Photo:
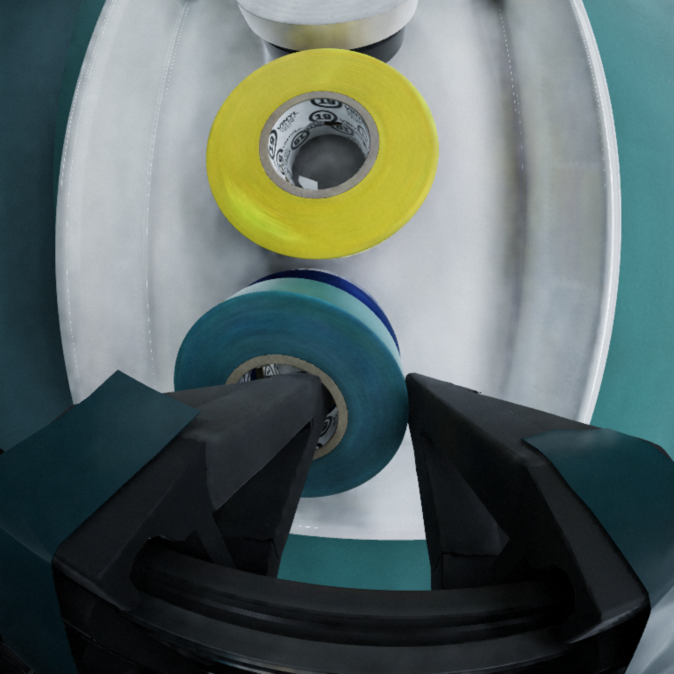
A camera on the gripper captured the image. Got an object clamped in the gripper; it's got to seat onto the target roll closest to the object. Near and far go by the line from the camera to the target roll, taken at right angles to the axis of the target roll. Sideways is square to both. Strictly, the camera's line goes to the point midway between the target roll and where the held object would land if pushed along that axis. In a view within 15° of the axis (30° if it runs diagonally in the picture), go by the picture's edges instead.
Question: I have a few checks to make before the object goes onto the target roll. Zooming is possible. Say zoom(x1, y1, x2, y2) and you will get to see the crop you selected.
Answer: zoom(190, 190, 500, 500)
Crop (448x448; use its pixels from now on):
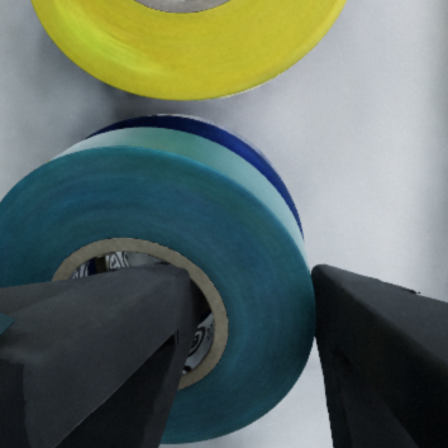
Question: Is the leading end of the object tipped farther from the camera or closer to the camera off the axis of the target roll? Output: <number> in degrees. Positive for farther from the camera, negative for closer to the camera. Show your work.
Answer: Leading end at [152, 280]
10 mm back along its center line: [143, 301]
If it were straight, that would be at [144, 296]
The difference has a component of 5.5 px farther from the camera
At about 4.11 px/mm, that's 5.5 / 4.11 = 1.3 mm
Its tail end leans asin(1.3 / 10) = 7° that way, so its leading end points closer to the camera
=> -7
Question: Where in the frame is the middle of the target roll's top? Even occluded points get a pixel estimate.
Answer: [161, 259]
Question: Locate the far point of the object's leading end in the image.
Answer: [101, 377]
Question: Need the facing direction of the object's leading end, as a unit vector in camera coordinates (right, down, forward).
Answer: [0.09, -0.35, 0.93]
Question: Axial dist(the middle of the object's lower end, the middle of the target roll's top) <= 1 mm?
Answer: No
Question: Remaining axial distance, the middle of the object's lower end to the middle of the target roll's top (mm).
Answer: 15.0 mm
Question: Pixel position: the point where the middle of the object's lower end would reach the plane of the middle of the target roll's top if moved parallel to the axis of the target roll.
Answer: [163, 260]
